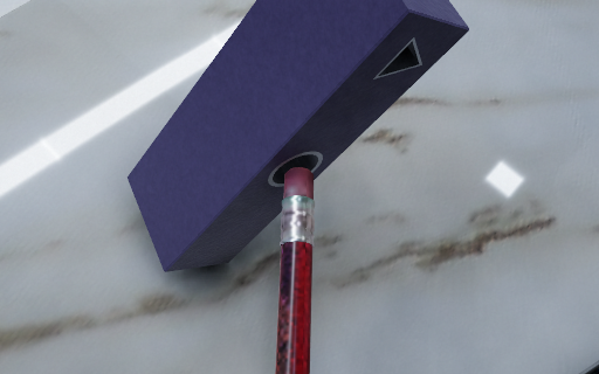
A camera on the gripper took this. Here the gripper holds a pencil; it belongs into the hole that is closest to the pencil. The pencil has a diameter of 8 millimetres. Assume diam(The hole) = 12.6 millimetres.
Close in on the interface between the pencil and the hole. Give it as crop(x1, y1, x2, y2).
crop(200, 100, 420, 320)
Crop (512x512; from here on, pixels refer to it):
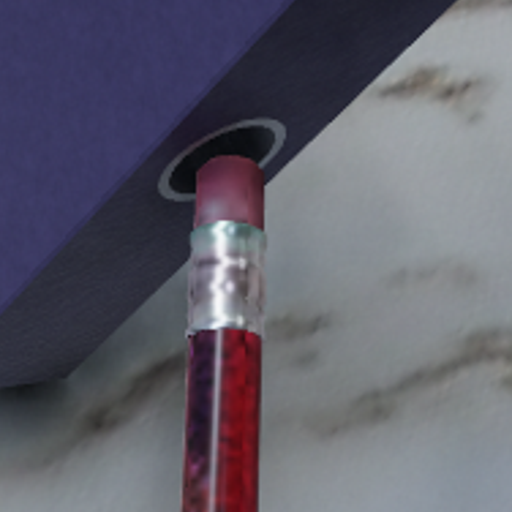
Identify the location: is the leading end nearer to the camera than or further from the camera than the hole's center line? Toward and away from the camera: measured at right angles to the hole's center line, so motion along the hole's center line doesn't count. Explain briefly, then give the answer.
Leading end at (231, 167), hole at (222, 160)
Gap along the axis ≈ 2.1 mm
Pushed straight in, it lands at (223, 151)
Its miss has a component of 8.0 px nearer to the camera
Scale that way ≈ 3.8 px/mm
Offset = 8.0 / 3.8 = 2.1 mm
Answer: Nearer
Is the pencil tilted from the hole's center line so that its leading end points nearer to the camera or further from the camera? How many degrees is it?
6° further
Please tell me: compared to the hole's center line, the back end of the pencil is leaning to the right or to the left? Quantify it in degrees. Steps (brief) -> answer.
Leading end at (231, 167)
30 mm back along its center line: (221, 444)
If it were straight, that would be at (361, 416)
The difference has a component of 136.2 px to the left
At about 10.24 px/mm, that's 136.2 / 10.24 = 13.3 mm
Its back end leans asin(13.3 / 30) = 26° that way, so its leading end points to the right
Answer: 26° left
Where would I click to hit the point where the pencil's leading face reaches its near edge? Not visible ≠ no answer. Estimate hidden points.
(225, 152)
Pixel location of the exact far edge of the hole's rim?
(233, 181)
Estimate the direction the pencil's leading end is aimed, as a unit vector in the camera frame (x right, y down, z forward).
[0.03, -0.91, 0.42]
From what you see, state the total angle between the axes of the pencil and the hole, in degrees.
27
